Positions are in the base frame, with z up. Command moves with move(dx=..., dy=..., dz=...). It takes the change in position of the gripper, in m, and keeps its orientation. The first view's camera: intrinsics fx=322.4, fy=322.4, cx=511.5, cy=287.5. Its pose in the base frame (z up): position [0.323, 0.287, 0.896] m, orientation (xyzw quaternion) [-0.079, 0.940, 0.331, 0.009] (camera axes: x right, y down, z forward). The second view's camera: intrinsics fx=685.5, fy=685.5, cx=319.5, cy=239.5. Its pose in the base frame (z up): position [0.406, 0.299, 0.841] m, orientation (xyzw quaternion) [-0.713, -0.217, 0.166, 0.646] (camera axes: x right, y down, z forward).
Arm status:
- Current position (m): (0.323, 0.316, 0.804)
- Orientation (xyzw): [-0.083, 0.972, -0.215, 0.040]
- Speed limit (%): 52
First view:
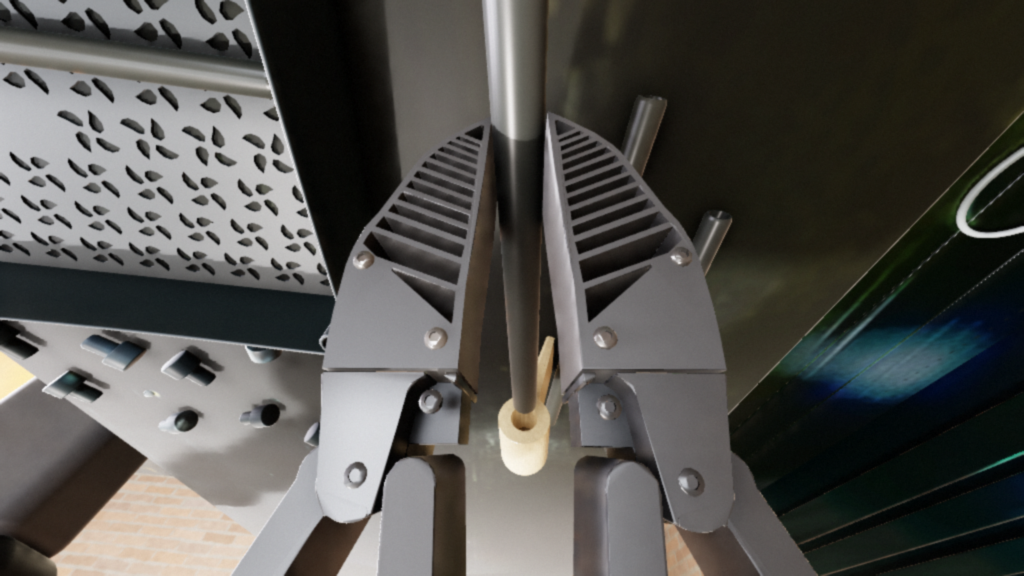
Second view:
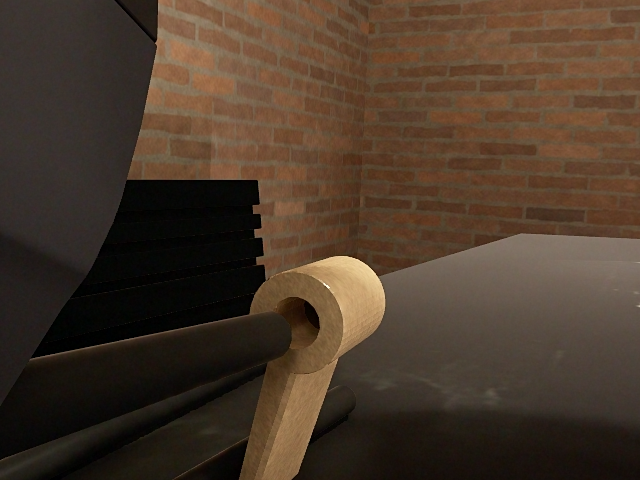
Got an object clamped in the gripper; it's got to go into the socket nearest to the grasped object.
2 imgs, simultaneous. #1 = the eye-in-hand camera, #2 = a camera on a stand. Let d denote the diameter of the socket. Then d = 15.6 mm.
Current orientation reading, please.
[-0.083, 0.972, -0.215, 0.040]
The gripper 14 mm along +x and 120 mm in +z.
move(dx=0.014, dy=0.000, dz=0.120)
